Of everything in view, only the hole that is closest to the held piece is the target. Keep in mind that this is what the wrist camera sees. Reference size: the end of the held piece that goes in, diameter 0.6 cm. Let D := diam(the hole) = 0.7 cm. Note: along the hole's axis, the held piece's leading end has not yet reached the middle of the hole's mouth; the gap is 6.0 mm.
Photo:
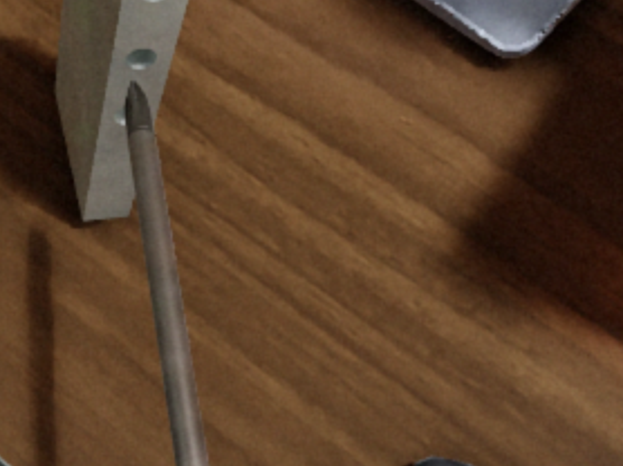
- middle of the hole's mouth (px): (140, 59)
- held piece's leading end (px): (132, 82)
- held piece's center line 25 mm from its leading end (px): (147, 180)
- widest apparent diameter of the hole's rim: 32 px
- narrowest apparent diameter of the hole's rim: 20 px
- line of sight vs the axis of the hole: 56 degrees
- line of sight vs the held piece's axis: 47 degrees
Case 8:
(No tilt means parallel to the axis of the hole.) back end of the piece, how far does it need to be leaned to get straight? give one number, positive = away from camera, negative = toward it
+11°
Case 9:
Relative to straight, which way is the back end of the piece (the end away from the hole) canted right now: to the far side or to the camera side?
Camera side
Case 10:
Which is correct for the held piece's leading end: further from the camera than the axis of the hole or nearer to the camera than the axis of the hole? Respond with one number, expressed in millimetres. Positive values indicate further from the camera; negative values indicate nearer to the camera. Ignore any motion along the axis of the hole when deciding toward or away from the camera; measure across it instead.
-1.9
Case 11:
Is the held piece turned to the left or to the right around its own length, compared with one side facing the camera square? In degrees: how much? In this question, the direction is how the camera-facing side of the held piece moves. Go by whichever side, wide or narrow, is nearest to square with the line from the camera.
Unclear from this view: probably between 7 degrees right and 38 degrees right. A closer look or another angle would help.
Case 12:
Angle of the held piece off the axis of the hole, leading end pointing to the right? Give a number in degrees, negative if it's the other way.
3
